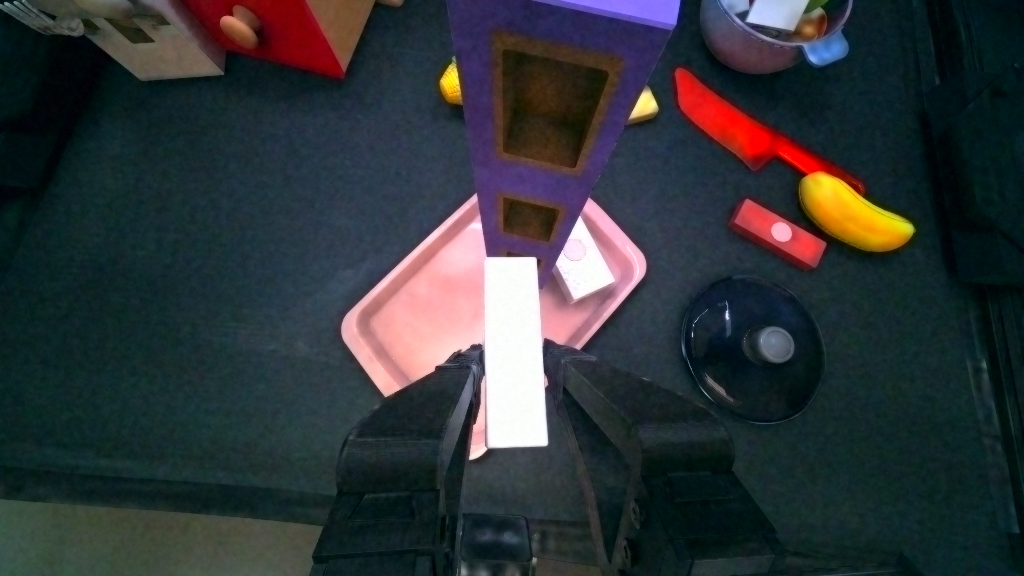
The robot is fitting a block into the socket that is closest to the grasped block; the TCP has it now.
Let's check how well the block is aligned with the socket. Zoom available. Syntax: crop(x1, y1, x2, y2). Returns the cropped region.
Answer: crop(300, 90, 720, 510)
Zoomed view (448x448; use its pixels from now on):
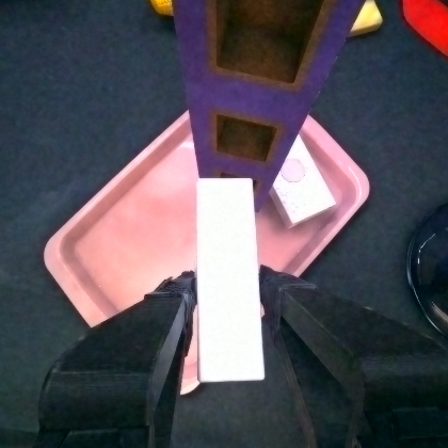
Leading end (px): [222, 196]
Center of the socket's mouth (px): [243, 140]
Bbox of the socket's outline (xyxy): [216, 113, 277, 162]
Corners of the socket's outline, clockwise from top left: [216, 113], [277, 128], [265, 162], [216, 151]
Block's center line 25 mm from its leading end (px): [224, 253]
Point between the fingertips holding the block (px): [224, 276]
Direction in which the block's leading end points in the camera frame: [-0.03, -0.94, 0.35]
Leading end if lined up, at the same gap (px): [229, 198]
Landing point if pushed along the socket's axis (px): [237, 137]
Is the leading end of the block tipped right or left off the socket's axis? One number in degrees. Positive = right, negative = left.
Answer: -15
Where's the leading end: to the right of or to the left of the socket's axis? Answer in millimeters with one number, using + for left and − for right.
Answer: 3.1
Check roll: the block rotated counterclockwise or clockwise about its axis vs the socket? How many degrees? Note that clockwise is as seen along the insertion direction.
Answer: 1 degree clockwise
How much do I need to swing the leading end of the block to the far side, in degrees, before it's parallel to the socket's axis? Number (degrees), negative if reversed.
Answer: -9
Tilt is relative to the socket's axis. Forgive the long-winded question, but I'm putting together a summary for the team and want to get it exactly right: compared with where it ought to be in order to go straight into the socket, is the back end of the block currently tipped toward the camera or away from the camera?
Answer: Toward
